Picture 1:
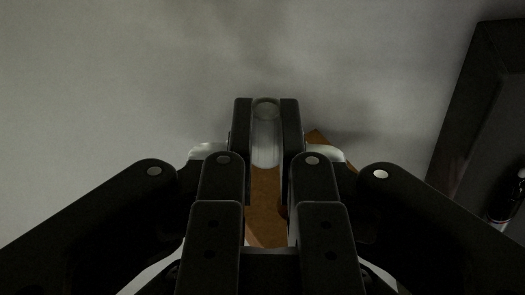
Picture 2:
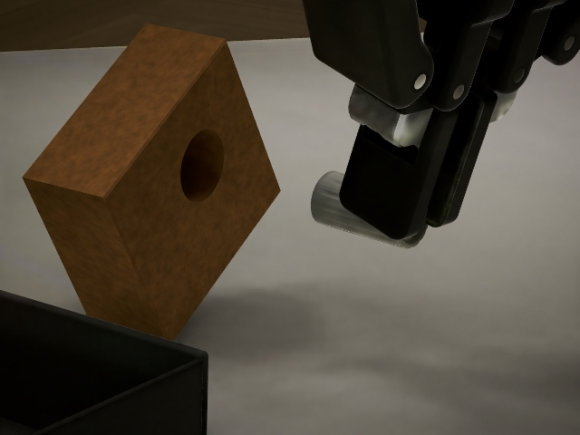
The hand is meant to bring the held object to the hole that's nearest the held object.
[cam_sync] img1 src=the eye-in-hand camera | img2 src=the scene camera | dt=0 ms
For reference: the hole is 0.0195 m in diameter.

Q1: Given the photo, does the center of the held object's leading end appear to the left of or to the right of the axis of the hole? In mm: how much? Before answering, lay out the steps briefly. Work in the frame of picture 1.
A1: Leading end at (265,155), hole at (297,204)
Gap along the axis ≈ 31.5 mm
Pushed straight in, it lands at (272,197)
Its miss has a component of 23.8 px left
Scale that way ≈ 2.15 px/mm
Offset = 23.8 / 2.15 = 11.1 mm
Final answer: left, 11.1 mm
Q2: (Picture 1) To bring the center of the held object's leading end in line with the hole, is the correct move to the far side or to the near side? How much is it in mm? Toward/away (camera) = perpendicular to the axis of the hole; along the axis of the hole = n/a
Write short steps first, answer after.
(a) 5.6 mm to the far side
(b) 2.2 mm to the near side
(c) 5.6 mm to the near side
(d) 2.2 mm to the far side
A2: Picture 1: leading end at (265,155), hole at (297,204)
Picture 2: leading end at (327,197), hole at (202,165)
Let g be the gap along the axis, d the offset away from picture 1's camera, and s the offset to the right in picture 1
s ≈ -11.1 mm
In picture 1 it looks 21.2 mm out along the axis: 0.54 g + 0.84 d + 0.04 s = 21.2
In picture 2 it looks 33.1 mm out along the axis: 0.84 g + 0.22 d - 0.5 s = 33.1
Solving: g = 31.3 mm, d = 5.6 mm
Final answer: c
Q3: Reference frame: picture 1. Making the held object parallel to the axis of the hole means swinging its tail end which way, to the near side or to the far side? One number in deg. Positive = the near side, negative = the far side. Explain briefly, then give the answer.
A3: Leading end at (265,155)
20 mm back along its center line: (266,122)
If it were straight, that would be at (260,123)
The difference has a component of 0.1 px to the far side
At about 1.9 px/mm, that's 0.1 / 1.9 = 0.1 mm
Its tail end leans asin(0.1 / 20) = 0° that way
Final answer: 0
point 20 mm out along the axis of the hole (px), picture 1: (295,179)
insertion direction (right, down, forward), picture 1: [0.11, 0.64, 0.76]
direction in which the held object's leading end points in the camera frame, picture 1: [-0.01, 0.65, 0.76]
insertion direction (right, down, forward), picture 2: [-0.83, -0.20, 0.51]
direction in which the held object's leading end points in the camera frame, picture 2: [-0.77, -0.24, 0.60]
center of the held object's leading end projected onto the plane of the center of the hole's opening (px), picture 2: (227,173)
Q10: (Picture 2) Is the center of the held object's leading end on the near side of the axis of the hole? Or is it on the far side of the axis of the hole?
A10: far side
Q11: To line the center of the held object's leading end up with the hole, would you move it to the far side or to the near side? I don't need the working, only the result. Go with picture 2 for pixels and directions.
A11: near side
